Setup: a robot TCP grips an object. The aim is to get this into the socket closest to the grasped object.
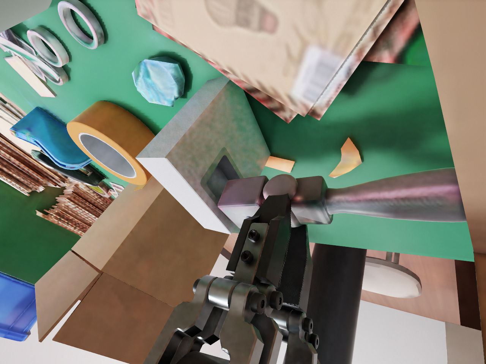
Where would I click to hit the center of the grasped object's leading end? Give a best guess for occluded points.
(233, 205)
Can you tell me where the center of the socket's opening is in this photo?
(227, 185)
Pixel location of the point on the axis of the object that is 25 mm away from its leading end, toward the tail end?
(263, 203)
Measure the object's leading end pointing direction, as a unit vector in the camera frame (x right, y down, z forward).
[-0.83, 0.10, 0.55]
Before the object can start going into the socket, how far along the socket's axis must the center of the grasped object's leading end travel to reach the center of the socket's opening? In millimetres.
5.6 mm
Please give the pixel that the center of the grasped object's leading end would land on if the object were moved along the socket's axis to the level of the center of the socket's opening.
(227, 204)
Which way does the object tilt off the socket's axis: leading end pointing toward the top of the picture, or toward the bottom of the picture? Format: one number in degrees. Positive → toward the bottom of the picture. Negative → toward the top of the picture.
9
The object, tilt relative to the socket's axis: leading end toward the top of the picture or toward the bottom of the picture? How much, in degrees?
9° down
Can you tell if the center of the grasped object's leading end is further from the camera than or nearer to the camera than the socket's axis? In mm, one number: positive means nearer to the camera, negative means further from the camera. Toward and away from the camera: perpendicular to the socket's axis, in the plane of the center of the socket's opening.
-2.5
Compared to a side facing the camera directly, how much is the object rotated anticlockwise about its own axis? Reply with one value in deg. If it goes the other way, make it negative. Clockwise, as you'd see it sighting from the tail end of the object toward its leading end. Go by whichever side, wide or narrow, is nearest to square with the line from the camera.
-36
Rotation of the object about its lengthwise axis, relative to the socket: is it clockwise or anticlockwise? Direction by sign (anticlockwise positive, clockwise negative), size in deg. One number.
2
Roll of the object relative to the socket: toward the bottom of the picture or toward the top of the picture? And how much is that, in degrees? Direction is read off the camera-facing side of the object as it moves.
2° down
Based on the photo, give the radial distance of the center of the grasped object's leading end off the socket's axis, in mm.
14.2
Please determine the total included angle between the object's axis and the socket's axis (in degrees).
9
